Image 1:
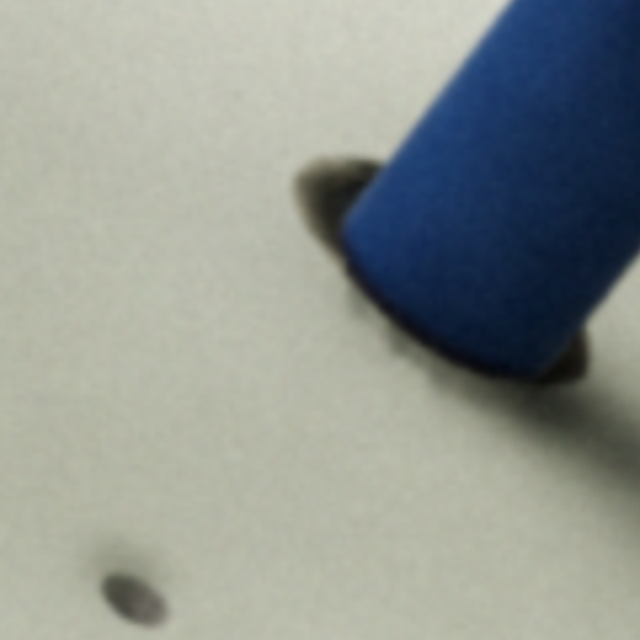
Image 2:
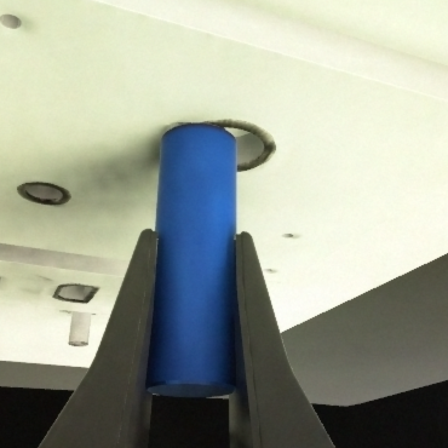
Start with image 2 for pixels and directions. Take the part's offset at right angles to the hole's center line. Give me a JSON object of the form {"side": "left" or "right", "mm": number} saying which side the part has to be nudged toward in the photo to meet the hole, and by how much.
{"side": "right", "mm": 5.3}
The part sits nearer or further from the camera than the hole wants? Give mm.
Nearer, 4.2 mm.
